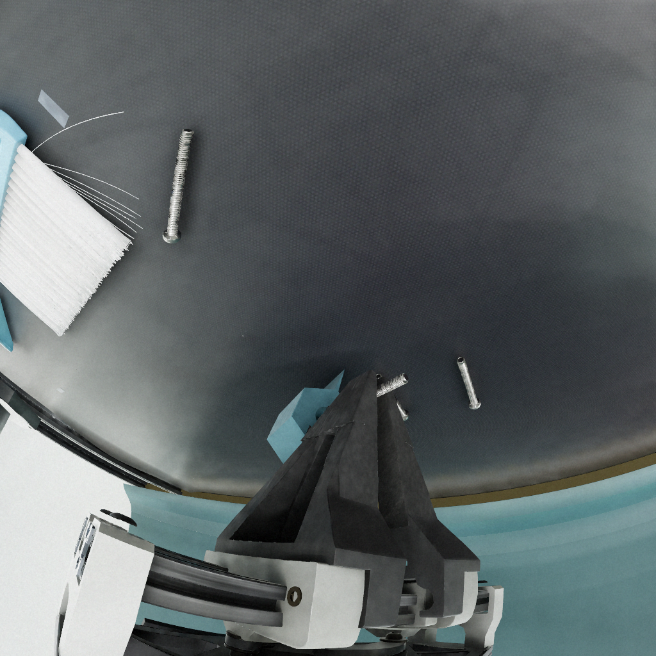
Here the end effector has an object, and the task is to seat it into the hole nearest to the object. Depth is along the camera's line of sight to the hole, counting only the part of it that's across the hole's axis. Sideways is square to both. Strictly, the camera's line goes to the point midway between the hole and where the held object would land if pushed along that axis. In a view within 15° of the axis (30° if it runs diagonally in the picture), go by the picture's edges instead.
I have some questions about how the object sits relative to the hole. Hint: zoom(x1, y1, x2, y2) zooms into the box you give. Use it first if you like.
zoom(270, 360, 370, 460)
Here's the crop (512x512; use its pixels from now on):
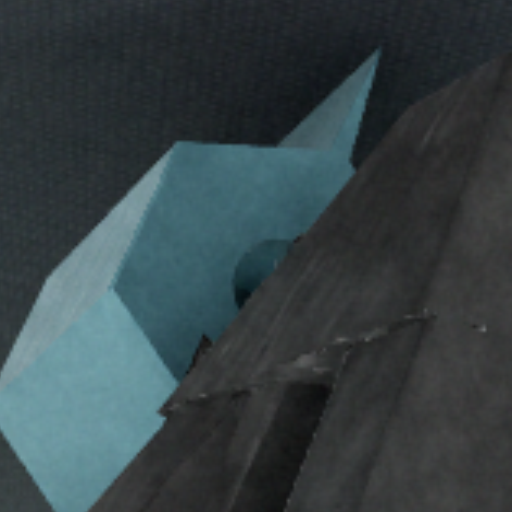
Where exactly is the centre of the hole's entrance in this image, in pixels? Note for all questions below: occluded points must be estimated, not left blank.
(286, 292)
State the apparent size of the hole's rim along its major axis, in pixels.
115 px
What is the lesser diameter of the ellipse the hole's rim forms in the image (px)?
96 px
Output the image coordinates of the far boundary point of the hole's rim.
(323, 263)
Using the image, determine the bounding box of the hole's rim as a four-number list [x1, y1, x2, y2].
[233, 239, 337, 347]
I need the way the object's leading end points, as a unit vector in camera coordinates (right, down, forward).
[-0.66, 0.47, 0.59]
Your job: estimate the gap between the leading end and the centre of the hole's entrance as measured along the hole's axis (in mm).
2.7 mm
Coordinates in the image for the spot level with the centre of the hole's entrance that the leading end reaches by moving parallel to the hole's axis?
(283, 291)
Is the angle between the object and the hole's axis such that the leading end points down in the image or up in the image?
Up
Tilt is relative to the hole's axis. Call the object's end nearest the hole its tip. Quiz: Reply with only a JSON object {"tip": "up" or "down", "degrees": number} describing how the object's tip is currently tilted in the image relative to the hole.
{"tip": "up", "degrees": 9.7}
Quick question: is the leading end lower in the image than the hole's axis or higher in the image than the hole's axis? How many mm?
Higher, 0.2 mm
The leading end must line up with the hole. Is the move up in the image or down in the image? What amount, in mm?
Down, 0.2 mm
